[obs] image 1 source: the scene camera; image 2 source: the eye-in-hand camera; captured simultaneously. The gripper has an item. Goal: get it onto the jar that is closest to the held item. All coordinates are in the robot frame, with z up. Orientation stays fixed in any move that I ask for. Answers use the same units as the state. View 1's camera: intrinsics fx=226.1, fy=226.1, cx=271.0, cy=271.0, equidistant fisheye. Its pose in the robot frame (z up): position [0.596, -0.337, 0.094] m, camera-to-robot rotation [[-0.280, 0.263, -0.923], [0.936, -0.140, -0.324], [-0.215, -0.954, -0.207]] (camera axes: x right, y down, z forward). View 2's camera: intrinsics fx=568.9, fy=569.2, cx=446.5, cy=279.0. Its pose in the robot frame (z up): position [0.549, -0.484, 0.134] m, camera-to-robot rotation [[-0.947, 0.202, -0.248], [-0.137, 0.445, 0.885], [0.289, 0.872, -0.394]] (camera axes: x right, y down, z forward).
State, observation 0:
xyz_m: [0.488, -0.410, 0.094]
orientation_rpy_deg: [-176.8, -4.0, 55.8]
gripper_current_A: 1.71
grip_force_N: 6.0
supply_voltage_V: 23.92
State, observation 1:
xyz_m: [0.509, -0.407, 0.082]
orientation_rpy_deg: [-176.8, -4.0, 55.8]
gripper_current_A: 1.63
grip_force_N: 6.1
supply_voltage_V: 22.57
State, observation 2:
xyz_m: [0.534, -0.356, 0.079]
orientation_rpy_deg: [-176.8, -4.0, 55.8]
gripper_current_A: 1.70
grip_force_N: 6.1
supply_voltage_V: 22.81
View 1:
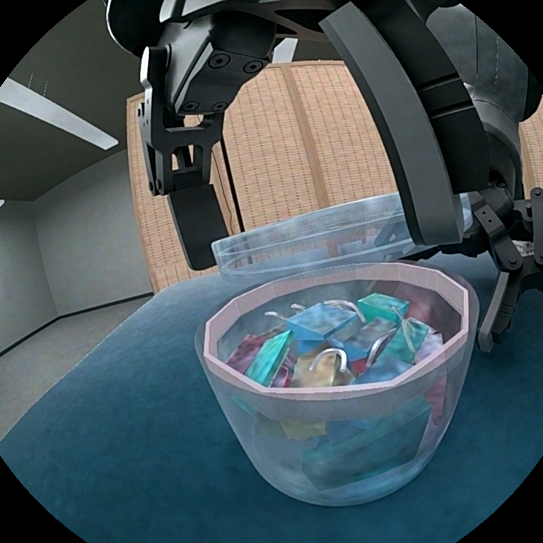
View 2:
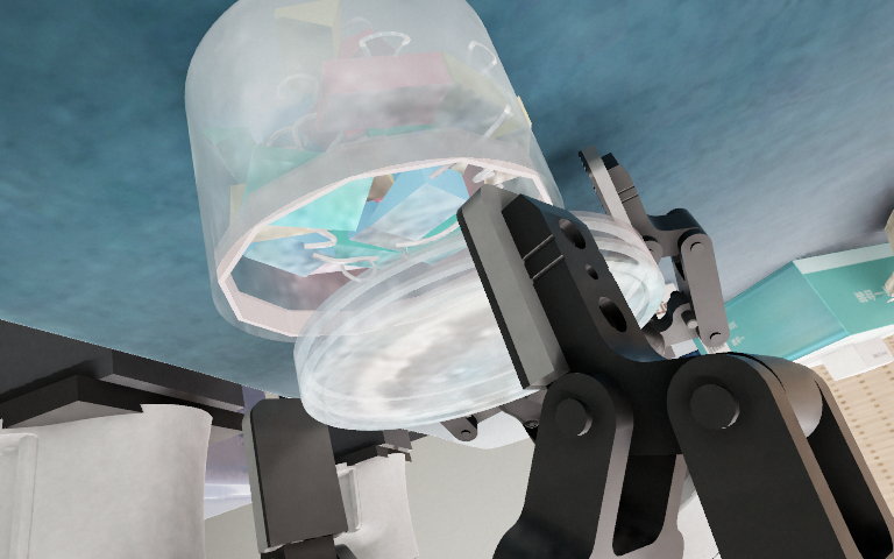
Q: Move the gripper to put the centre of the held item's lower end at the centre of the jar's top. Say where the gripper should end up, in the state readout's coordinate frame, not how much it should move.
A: [0.552, -0.363, 0.060]

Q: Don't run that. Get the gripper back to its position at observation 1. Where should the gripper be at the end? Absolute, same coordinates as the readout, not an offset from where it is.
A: [0.509, -0.407, 0.082]

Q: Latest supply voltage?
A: 22.81 V
